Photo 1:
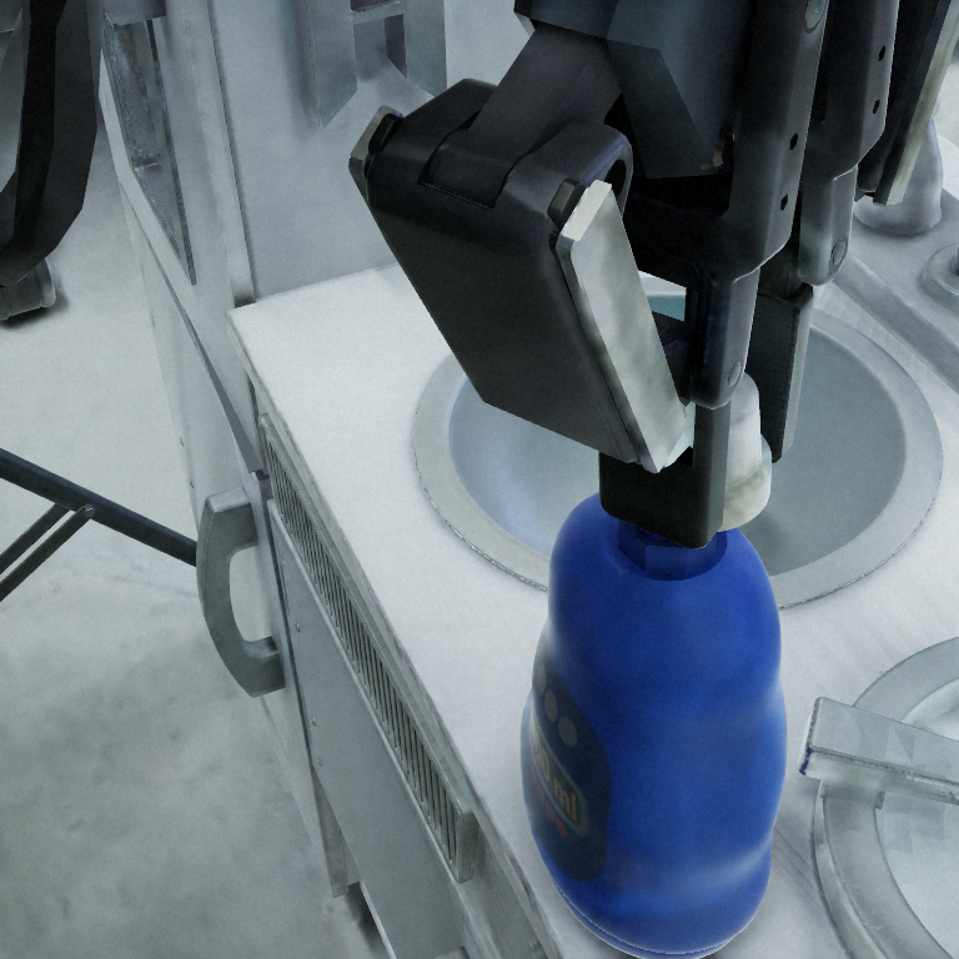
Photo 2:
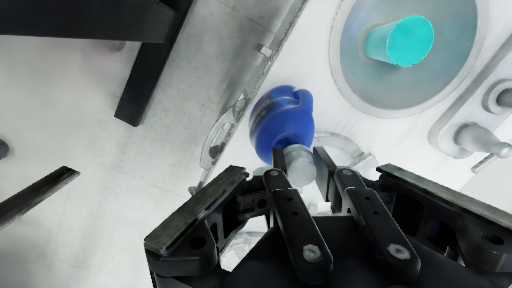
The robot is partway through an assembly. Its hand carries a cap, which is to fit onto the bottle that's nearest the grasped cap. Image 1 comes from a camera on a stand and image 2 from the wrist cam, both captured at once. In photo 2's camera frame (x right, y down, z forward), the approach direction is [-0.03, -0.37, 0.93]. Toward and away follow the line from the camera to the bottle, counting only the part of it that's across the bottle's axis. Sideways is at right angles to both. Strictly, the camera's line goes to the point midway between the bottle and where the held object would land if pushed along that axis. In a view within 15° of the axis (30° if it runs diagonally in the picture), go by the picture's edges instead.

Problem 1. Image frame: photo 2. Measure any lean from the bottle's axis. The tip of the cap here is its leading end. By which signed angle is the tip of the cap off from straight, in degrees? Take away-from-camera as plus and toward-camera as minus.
+4°
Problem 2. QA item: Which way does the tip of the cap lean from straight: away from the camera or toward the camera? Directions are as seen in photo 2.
The tip leans 4° away from the camera.
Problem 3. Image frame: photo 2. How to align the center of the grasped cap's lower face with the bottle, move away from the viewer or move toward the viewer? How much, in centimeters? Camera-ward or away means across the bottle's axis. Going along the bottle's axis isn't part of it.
toward, 0.6 cm
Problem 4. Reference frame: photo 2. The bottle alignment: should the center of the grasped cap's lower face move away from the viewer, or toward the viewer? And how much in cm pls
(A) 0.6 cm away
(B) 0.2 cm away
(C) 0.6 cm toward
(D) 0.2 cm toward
C
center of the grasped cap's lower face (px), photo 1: (703, 489)
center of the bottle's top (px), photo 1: (669, 512)
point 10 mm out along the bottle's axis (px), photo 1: (672, 473)
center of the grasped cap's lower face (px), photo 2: (296, 159)
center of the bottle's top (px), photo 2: (288, 152)
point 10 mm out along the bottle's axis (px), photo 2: (290, 158)
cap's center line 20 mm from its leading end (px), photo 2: (301, 171)
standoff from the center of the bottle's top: 0.4 cm
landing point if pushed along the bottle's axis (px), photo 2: (295, 157)
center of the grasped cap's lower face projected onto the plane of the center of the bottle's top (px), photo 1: (701, 505)
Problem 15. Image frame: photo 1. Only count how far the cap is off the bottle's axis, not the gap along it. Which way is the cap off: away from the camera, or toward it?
away
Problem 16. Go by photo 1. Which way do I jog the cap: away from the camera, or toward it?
toward
